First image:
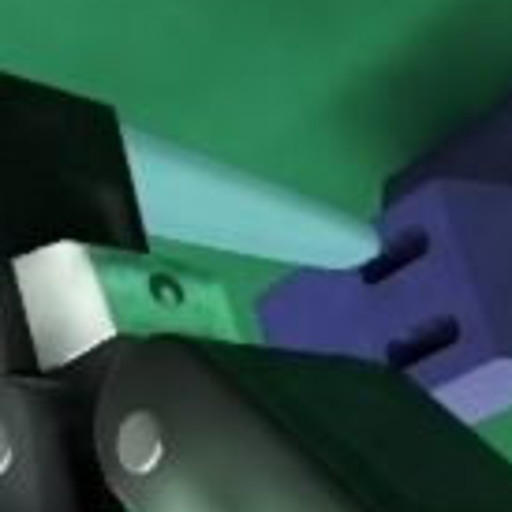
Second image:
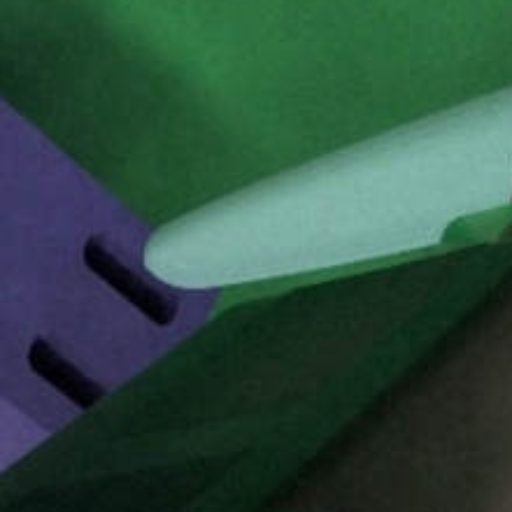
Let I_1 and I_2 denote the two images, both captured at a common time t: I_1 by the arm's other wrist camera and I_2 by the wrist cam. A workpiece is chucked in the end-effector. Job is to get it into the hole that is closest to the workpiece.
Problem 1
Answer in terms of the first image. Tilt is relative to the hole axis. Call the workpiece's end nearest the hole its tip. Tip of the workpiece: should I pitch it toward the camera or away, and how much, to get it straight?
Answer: Toward, 3°
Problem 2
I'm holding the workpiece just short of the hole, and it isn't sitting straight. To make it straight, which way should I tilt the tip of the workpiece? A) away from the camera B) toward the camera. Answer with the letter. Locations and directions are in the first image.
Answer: B
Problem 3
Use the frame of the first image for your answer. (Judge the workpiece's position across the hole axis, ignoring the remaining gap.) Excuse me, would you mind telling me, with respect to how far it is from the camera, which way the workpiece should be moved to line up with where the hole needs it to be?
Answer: Nearer the camera
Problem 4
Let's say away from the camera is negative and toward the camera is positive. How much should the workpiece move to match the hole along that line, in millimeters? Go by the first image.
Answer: +0.7 mm
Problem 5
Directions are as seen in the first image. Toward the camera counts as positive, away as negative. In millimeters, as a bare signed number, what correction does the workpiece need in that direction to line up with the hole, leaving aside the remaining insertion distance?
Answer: 0.7
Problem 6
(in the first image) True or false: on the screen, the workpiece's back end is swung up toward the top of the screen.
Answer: True
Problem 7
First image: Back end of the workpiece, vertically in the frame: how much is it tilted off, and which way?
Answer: 9°, up
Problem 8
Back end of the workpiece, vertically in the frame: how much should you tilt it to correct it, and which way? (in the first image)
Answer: 9°, down
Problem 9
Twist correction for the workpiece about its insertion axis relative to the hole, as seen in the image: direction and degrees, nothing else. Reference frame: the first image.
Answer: clockwise 3°
